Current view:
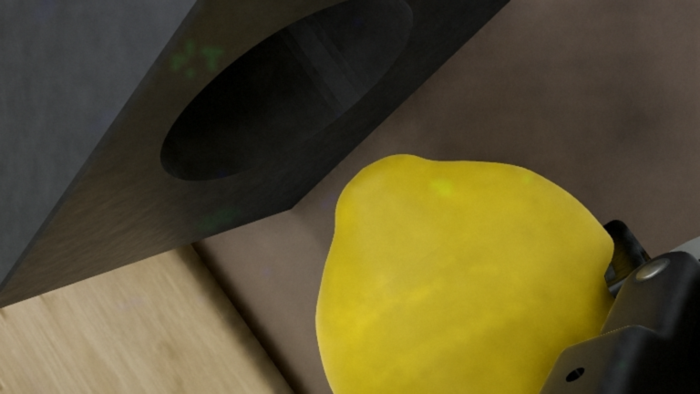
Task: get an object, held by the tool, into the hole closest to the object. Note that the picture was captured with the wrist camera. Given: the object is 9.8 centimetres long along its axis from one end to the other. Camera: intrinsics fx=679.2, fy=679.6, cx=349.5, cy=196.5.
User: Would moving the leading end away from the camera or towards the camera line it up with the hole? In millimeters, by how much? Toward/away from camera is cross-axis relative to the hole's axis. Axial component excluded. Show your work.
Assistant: Leading end at (363, 167), hole at (293, 98)
Gap along the axis ≈ 26.4 mm
Pushed straight in, it lands at (291, 64)
Its miss has a component of 28.4 px towards the camera
Scale that way ≈ 1.68 px/mm
Offset = 28.4 / 1.68 = 16.9 mm
=> away, 16.9 mm

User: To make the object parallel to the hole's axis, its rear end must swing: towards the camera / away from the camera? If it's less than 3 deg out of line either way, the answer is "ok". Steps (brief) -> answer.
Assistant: If it were straight, the object would be seen about 78° from end-on
It's seen about 92° from end-on
Its rear end leans 92 - 78 = 14° away from the camera, so its leading end points towards the camera
=> towards
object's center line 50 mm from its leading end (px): (504, 370)
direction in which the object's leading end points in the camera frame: [-0.57, -0.82, -0.06]
